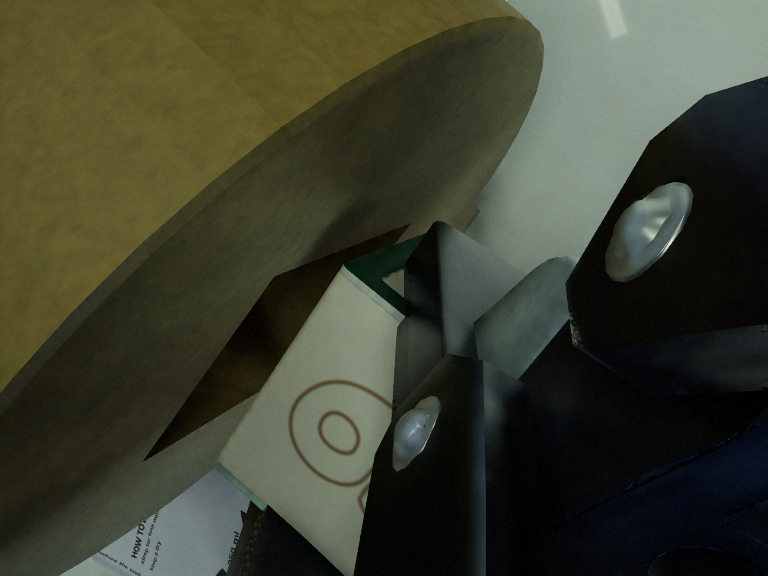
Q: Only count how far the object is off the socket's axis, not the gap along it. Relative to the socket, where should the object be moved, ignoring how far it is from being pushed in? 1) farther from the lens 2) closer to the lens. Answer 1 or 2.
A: 1
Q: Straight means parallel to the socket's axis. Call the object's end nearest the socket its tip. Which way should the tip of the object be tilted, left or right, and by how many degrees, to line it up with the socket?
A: Right, 6 degrees
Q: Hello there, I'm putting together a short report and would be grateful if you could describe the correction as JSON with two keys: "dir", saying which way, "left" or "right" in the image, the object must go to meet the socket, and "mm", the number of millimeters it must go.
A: {"dir": "left", "mm": 3.9}
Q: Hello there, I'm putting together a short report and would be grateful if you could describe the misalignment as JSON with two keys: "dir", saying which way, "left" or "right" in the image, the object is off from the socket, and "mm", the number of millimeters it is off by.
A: {"dir": "right", "mm": 3.9}
